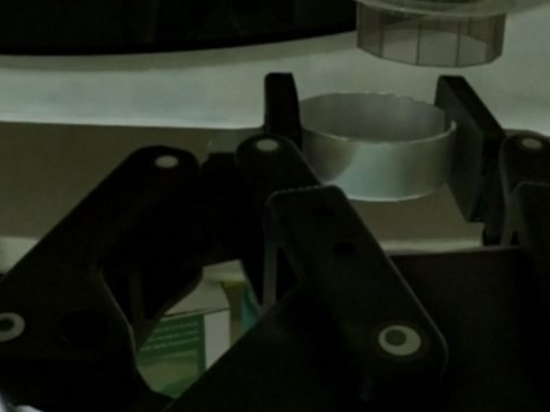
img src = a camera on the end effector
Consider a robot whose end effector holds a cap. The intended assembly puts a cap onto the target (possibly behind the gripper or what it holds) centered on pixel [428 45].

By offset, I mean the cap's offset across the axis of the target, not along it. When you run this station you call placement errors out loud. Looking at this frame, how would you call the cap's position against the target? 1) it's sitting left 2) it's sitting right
1
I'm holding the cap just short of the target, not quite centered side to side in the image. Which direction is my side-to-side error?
Leftward.
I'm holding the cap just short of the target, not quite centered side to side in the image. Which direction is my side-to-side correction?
Rightward.
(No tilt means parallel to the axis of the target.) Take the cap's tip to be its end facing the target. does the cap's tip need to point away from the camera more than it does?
no
